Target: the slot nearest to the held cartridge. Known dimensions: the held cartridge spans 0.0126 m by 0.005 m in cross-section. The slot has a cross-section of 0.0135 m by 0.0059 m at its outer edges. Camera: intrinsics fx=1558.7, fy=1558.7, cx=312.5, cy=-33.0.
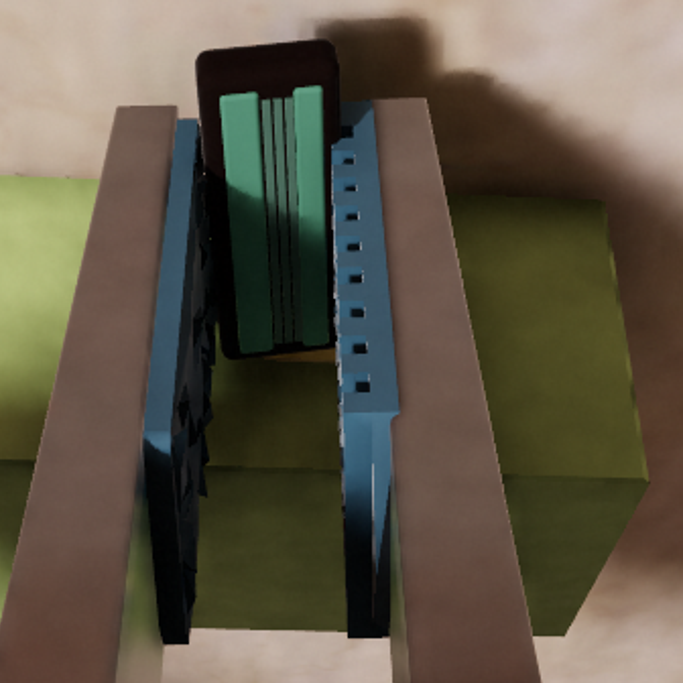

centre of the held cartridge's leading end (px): (281, 341)
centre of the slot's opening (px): (315, 333)
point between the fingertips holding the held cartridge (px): (275, 206)
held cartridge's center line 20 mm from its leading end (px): (274, 210)
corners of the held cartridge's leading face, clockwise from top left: (218, 329), (339, 316), (345, 352), (222, 366)
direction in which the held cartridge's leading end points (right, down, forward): [0.02, 0.77, 0.64]
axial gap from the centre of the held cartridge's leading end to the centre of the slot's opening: 3.4 mm
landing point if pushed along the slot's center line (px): (279, 357)
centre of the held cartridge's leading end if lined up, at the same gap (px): (318, 317)
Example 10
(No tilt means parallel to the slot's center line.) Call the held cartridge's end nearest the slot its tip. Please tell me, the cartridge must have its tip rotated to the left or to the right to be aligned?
To the left.
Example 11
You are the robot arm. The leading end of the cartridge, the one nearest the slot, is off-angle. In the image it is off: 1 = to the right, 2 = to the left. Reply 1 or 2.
1
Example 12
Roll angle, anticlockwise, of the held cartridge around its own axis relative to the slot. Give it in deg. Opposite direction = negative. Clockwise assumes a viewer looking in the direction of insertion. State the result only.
6
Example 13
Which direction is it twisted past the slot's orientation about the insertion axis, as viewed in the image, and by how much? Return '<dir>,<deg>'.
counterclockwise,6
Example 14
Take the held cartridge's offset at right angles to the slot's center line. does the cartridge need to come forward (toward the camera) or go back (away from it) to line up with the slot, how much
back, 3.4 mm
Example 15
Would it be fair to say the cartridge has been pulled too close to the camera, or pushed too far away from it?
pulled
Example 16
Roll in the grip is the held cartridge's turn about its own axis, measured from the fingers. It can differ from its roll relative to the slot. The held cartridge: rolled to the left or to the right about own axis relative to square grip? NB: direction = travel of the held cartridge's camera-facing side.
right
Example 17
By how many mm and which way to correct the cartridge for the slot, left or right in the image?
3.4 mm right
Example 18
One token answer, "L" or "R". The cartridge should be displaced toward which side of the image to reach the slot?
R
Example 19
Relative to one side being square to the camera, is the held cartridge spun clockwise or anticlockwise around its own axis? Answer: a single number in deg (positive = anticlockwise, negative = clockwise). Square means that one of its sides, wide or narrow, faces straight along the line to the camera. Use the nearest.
4
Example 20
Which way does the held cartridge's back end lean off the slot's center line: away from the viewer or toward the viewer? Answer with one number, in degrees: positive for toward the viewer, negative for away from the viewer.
-7
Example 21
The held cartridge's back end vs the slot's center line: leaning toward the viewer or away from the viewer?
away
